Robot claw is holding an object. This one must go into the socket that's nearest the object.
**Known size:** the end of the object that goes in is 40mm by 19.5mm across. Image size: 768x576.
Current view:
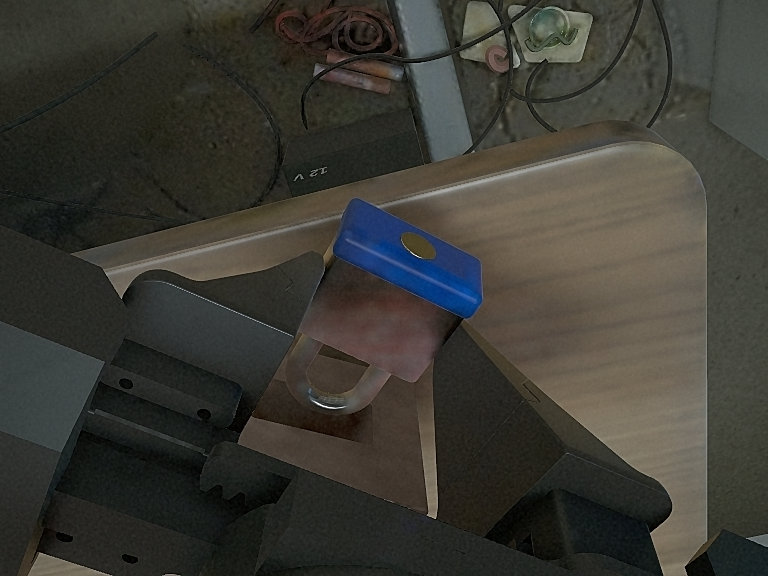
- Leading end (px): (312, 407)
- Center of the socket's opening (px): (313, 409)
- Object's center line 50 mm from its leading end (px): (383, 299)
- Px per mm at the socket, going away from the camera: 1.9
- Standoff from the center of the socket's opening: 4.9 mm
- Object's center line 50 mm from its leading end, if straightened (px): (361, 280)
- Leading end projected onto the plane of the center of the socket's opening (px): (308, 417)
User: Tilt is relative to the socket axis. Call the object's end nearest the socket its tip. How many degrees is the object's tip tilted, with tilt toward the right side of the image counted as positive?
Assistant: -9°
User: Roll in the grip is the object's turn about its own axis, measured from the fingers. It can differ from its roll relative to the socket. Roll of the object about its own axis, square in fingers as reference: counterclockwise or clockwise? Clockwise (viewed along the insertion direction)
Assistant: Clockwise
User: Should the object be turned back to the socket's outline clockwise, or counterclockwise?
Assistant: counterclockwise
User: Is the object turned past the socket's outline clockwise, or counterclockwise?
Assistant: clockwise
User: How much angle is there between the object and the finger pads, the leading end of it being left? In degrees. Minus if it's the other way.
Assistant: 0
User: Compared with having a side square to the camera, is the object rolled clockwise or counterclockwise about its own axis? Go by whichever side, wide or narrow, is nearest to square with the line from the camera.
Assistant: Counterclockwise
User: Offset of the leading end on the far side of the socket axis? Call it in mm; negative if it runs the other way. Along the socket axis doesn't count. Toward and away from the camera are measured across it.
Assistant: -4.9
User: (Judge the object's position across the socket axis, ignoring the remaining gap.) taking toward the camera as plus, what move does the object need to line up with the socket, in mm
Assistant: -4.9 mm
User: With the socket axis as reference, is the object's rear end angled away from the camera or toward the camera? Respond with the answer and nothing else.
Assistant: Toward
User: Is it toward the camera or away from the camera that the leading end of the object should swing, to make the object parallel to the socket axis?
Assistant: Toward
